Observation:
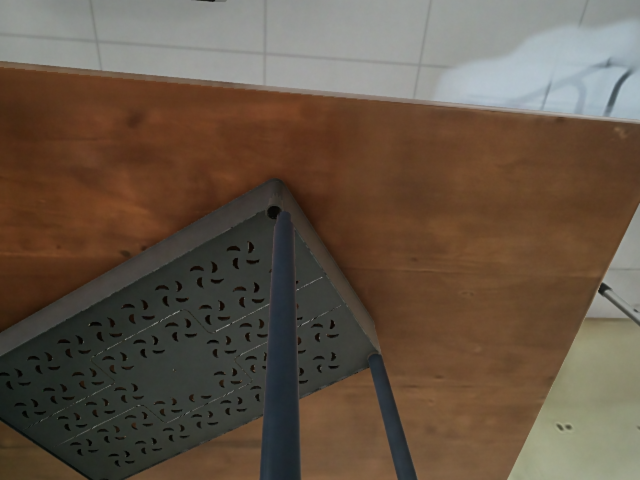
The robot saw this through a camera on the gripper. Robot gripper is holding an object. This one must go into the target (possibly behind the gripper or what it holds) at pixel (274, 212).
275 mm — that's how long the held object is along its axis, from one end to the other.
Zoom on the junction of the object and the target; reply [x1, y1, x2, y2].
[240, 170, 340, 270]
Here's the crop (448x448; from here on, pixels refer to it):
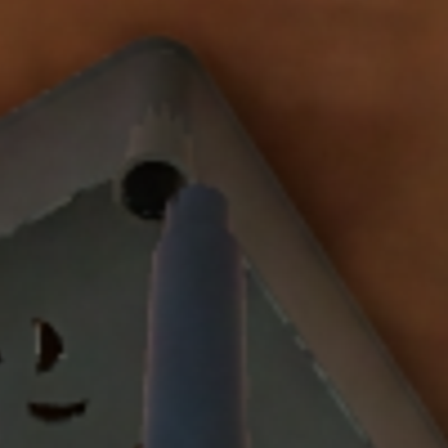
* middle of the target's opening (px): (154, 191)
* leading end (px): (198, 215)
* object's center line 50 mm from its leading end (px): (196, 357)
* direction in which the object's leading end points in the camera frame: [-0.07, -0.50, 0.86]
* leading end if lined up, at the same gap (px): (153, 236)
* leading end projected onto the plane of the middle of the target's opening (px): (198, 171)
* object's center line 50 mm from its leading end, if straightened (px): (201, 351)
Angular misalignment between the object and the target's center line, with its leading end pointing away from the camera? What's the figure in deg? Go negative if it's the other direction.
-1
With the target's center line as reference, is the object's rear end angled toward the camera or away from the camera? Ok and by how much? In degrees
away, 1°
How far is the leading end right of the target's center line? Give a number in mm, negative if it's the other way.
8.3
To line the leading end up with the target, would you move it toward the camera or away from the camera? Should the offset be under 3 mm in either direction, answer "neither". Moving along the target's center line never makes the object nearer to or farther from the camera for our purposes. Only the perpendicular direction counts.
away
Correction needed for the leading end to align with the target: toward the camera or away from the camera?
away
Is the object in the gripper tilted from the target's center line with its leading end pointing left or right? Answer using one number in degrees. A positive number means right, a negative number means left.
1
